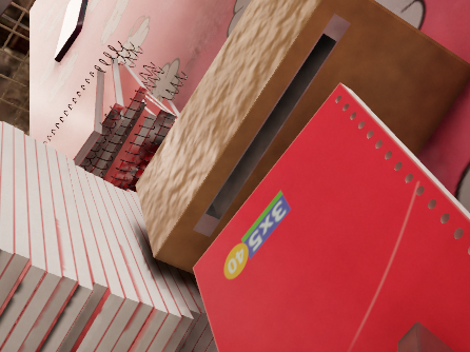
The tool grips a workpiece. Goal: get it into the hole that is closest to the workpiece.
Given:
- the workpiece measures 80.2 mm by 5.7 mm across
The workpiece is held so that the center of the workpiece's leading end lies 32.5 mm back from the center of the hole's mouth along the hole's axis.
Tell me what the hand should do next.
Tilt the workpiece's back end 3 deg up in the image, pivoting on its leading end. Roll it 4 deg counterclockwise, as seen from its back end. Move the workpiece 9 mm right and 4 mm up in the image. Then slide it straight in.
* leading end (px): [270, 181]
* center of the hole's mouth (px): [269, 129]
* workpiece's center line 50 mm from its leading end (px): [322, 274]
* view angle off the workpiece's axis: 35 deg
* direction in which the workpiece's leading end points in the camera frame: [-0.25, -0.40, 0.88]
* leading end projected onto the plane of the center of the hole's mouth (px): [245, 141]
